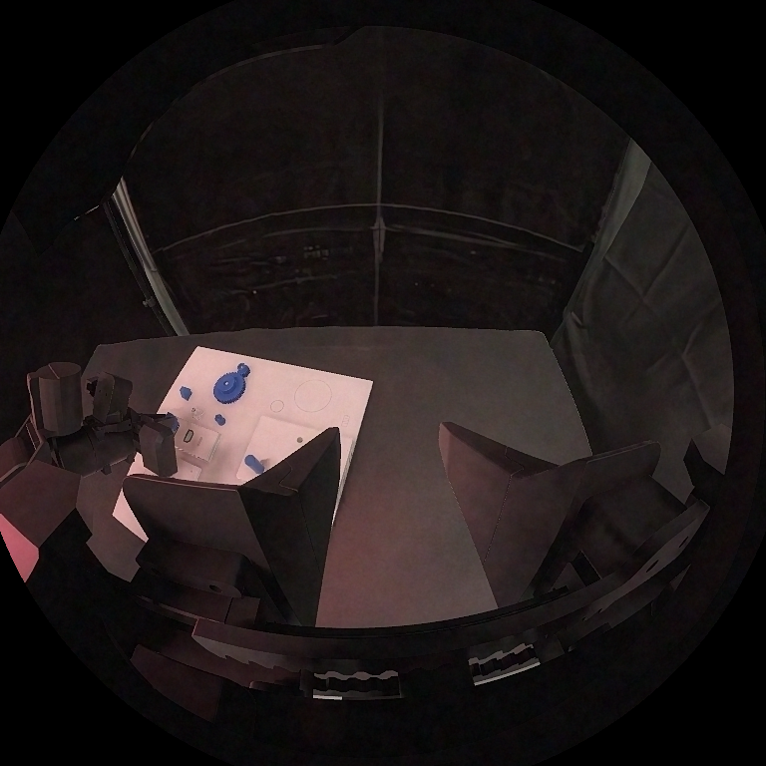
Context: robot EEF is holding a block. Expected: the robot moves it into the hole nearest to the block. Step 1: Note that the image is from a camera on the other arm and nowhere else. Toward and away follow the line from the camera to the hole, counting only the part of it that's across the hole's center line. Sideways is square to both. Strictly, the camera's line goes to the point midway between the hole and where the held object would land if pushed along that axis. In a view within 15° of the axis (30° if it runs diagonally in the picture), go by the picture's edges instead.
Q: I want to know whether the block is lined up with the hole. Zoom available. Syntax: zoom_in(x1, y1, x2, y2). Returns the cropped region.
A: zoom_in(140, 390, 240, 490)
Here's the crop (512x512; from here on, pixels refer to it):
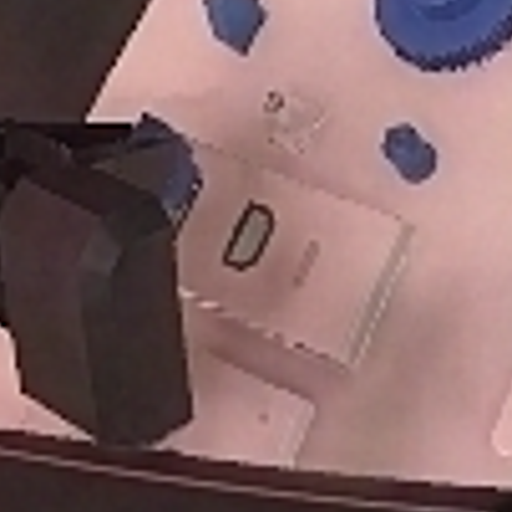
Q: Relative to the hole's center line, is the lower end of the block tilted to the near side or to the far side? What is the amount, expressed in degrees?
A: Can't tell exactly from this view: somewhere between 28 degrees to the near side and 7 degrees to the far side. A closer look or another angle would help.
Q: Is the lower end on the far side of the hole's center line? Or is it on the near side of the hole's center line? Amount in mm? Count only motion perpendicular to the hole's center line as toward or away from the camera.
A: Can't tell exactly from this view: somewhere between 4.0 mm to the far side and 14.0 mm to the far side. I'd look again from closer, or from another side.
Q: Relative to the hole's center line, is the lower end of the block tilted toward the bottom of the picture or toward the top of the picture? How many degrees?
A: Unclear from this view: somewhere between 17 degrees up and 19 degrees down. A closer look or another angle would help.
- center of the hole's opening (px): [250, 237]
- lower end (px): [184, 188]
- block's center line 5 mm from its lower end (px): [175, 181]
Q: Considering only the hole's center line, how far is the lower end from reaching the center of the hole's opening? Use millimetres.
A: Unclear at this size: probably 0 to 49 mm. A closer look would help.
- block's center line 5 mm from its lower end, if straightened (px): [175, 181]
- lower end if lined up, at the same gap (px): [197, 191]
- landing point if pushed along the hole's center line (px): [237, 234]
